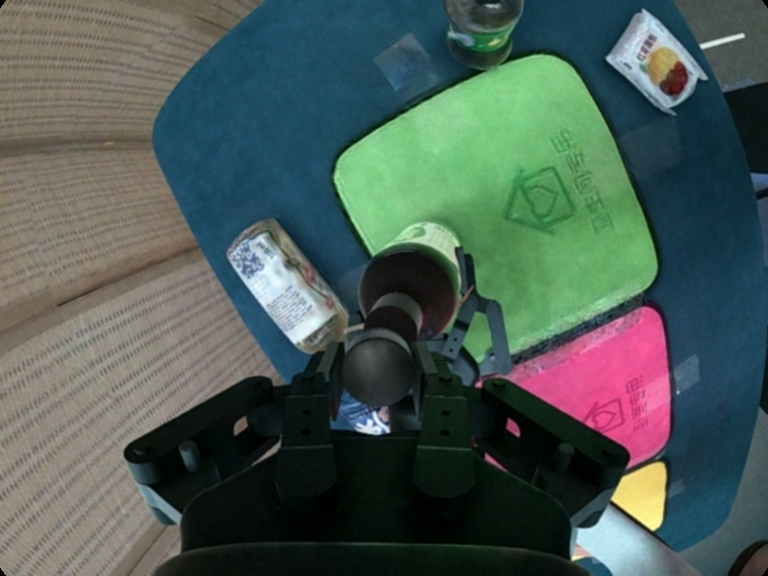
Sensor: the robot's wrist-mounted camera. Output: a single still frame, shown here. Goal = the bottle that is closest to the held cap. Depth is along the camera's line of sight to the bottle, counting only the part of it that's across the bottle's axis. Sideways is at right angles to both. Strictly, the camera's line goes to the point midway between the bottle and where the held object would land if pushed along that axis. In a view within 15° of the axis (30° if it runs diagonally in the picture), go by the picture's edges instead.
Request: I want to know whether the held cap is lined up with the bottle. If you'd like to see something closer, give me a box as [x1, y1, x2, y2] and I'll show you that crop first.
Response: [340, 290, 470, 420]
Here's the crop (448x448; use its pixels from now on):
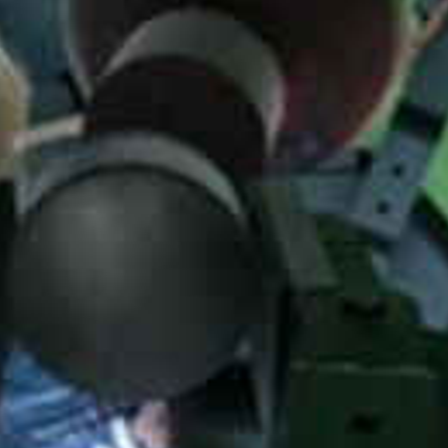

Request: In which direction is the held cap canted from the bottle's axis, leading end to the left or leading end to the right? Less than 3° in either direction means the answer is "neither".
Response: left

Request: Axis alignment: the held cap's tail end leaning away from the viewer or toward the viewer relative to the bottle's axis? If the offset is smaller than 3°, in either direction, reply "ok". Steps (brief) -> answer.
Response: Leading end at (131, 241)
20 mm back along its center line: (130, 284)
If it were straight, that would be at (92, 318)
The difference has a component of 41.9 px toward the viewer
At about 6.25 px/mm, that's 41.9 / 6.25 = 6.7 mm
Its tail end leans asin(6.7 / 20) = 20° that way, so its leading end points away from the viewer
So: toward

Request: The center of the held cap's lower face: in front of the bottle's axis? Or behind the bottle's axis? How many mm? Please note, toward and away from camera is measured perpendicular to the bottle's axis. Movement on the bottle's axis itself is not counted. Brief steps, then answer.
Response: Leading end at (131, 241), bottle at (172, 143)
Gap along the axis ≈ 10.5 mm
Pushed straight on, it lands at (148, 206)
Its miss has a component of 67.3 px away from the viewer
Scale that way ≈ 5.82 px/mm
Offset = 67.3 / 5.82 = 11.6 mm
So: behind, 11.6 mm

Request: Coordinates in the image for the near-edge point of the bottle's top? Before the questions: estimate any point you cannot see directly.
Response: (212, 64)

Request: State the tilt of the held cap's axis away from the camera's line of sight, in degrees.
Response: 16°

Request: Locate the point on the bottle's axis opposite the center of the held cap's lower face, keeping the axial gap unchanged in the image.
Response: (156, 175)
